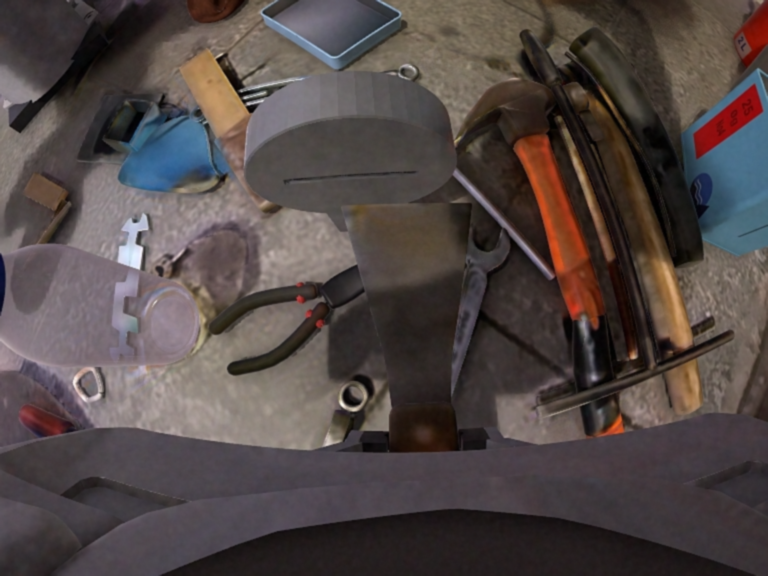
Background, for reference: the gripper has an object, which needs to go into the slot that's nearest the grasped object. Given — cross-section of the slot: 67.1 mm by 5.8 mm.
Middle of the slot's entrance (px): (350,176)
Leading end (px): (407,203)
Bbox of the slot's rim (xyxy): [282, 171, 418, 184]
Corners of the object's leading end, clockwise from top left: (341,205), (471,202), (470,203), (342,206)
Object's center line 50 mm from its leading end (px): (415,301)
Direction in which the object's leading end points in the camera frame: [-0.04, -0.91, 0.42]
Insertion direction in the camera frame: [-0.08, -0.98, 0.16]

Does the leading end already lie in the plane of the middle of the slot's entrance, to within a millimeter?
No
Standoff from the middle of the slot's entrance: 17.5 mm
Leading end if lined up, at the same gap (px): (352,209)
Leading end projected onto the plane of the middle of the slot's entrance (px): (403,170)

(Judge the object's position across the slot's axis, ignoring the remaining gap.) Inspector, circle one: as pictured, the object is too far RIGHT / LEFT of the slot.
Right

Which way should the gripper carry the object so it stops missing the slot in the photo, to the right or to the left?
It should carry it to the left.

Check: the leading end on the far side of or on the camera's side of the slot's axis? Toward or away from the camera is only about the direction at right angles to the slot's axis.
Camera's side

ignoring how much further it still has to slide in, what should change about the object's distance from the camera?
make it farther

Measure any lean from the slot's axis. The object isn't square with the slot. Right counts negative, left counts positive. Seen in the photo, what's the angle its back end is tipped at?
2°

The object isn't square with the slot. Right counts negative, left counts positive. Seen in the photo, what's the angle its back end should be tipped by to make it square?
-2°

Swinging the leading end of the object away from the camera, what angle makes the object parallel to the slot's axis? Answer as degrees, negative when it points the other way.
-16

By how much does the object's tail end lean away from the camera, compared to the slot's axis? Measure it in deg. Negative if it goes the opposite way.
-16
